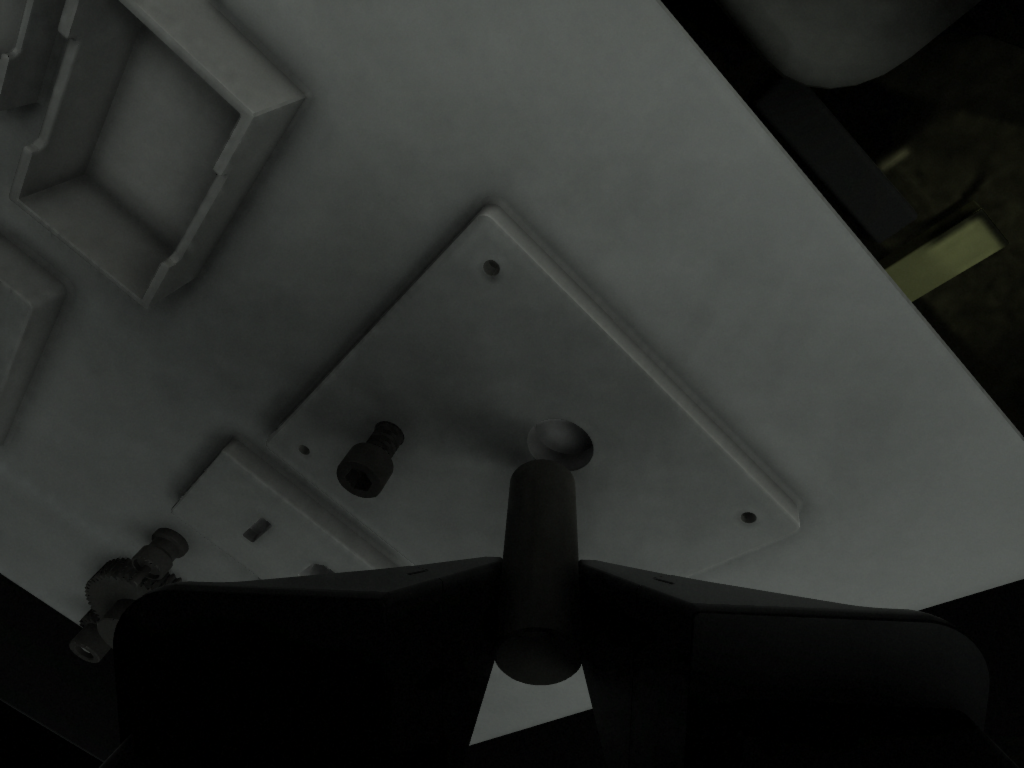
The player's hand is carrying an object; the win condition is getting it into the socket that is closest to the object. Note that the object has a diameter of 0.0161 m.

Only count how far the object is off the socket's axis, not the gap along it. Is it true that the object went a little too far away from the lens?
Yes
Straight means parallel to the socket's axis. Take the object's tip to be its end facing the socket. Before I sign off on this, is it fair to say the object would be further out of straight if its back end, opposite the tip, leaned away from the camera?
No
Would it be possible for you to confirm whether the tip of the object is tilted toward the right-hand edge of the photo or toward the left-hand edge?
It is tilted toward the left-hand edge.
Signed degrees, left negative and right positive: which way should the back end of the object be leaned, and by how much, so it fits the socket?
-10.7°
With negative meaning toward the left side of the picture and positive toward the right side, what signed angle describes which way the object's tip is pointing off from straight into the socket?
-10.7°
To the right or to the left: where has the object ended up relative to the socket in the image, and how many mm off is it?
To the left, 1.2 mm
